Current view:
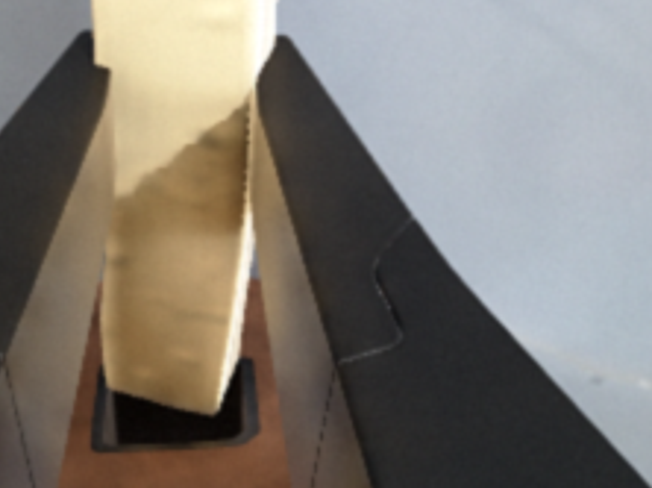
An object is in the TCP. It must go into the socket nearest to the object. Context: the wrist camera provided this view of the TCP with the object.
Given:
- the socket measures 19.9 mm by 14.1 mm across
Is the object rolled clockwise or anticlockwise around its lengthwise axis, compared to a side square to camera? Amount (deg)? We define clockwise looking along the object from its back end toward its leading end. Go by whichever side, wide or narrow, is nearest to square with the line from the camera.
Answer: 19° clockwise
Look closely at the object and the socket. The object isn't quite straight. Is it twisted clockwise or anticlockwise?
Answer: clockwise
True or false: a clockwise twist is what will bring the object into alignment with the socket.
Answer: False
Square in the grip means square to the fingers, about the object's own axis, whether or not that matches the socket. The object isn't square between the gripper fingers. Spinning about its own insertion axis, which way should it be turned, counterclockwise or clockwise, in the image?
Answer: counterclockwise
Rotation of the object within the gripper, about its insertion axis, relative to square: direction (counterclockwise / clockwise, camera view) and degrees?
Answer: clockwise, 17°
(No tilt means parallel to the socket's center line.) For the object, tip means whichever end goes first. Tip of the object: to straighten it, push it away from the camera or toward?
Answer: Toward
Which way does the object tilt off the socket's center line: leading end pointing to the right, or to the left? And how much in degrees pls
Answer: 1° left
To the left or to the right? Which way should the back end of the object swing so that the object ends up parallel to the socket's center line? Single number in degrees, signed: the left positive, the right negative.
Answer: 1
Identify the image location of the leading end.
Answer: (173, 374)
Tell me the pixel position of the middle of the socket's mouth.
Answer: (175, 403)
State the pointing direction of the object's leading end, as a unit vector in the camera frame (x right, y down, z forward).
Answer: [-0.03, 0.71, 0.70]
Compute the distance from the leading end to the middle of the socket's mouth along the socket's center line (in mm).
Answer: 5.0
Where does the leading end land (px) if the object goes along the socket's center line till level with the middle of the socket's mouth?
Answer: (174, 398)
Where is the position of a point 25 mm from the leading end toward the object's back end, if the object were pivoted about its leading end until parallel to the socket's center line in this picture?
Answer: (167, 238)
